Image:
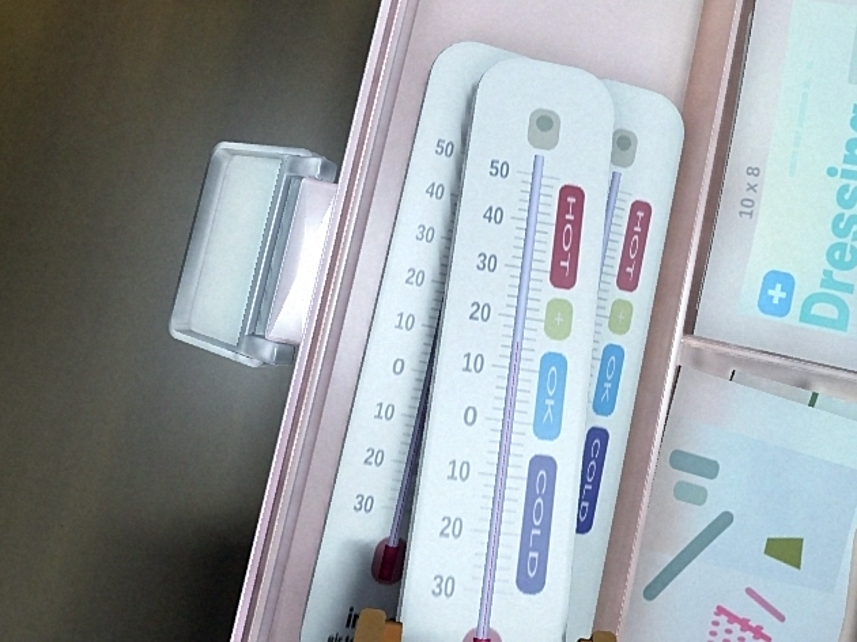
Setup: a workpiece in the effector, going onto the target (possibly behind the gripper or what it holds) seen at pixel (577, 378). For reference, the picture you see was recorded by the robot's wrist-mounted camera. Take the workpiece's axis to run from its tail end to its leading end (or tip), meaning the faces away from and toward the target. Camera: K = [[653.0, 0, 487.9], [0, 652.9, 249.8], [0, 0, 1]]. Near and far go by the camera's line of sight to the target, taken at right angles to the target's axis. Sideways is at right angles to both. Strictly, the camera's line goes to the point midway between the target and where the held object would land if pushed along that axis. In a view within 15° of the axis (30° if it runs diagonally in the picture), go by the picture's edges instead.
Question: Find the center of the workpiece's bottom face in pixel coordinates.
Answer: (504, 396)

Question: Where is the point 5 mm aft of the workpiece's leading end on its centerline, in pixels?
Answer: (508, 397)

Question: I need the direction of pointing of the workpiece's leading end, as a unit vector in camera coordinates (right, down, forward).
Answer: [-0.14, 0.20, 0.97]

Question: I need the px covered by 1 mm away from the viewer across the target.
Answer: 4.1

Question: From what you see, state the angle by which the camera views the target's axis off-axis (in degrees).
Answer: 21

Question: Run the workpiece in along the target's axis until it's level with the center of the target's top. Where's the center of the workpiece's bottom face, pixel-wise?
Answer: (490, 386)

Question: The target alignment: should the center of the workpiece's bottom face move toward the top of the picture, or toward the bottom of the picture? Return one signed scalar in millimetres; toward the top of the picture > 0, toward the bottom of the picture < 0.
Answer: +11.3

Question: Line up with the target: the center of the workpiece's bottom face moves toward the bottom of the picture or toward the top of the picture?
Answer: up

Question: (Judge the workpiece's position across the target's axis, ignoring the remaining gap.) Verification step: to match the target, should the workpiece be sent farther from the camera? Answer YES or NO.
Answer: YES

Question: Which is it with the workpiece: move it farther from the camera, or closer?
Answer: Move it farther from the camera, 17.3 mm.

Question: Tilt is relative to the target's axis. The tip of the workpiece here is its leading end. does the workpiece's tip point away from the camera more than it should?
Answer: yes

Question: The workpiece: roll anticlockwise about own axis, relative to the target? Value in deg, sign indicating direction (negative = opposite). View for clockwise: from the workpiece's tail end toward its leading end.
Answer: +3

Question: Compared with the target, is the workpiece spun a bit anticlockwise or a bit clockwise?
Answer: anticlockwise

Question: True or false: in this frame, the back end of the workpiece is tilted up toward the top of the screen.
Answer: True

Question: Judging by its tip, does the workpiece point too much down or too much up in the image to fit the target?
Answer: down
